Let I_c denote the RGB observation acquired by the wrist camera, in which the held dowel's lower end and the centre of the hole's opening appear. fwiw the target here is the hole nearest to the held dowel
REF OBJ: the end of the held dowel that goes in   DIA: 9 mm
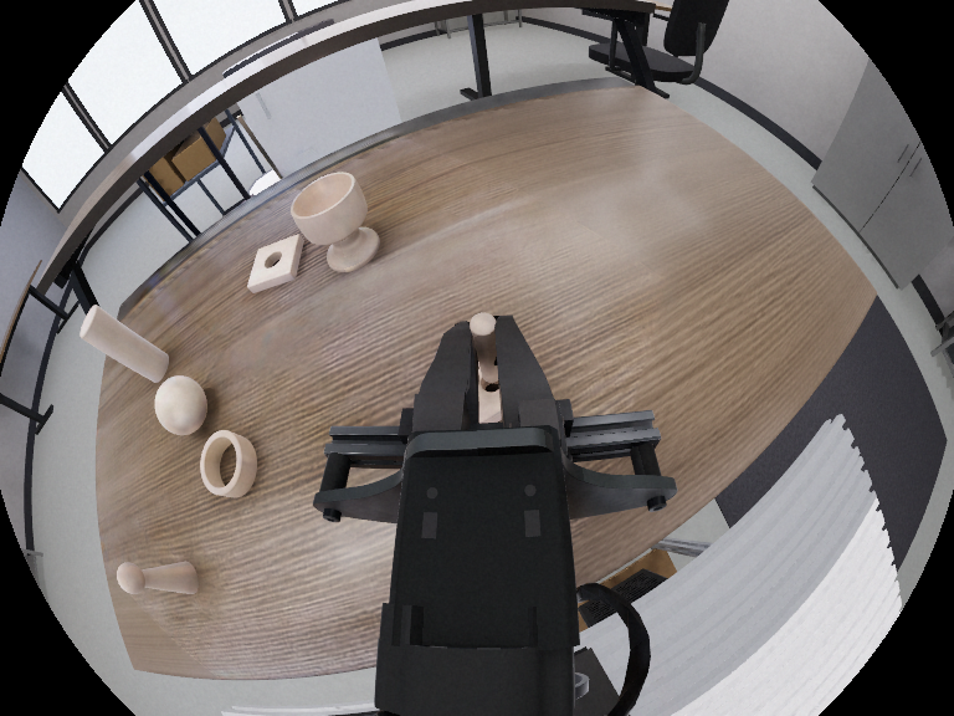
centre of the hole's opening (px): (491, 381)
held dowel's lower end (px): (491, 373)
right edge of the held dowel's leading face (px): (500, 371)
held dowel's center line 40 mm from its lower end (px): (484, 335)
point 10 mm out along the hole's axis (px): (489, 373)
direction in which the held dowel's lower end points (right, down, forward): [0.10, 0.39, 0.92]
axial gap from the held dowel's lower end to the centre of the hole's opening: 3.9 mm
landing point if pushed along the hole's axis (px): (492, 377)
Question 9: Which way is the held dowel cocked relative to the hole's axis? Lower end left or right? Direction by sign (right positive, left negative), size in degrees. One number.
0
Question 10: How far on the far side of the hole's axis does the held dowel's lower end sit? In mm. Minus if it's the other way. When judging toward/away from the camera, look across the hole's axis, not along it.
2.3
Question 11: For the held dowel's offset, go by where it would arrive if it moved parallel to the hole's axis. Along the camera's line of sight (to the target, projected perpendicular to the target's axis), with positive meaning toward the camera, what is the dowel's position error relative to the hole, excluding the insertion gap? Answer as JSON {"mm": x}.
{"mm": -2.3}
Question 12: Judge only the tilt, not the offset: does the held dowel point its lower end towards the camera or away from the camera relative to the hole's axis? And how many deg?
away, 2°
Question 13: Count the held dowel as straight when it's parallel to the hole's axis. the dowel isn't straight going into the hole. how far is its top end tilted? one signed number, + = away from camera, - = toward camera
-2°
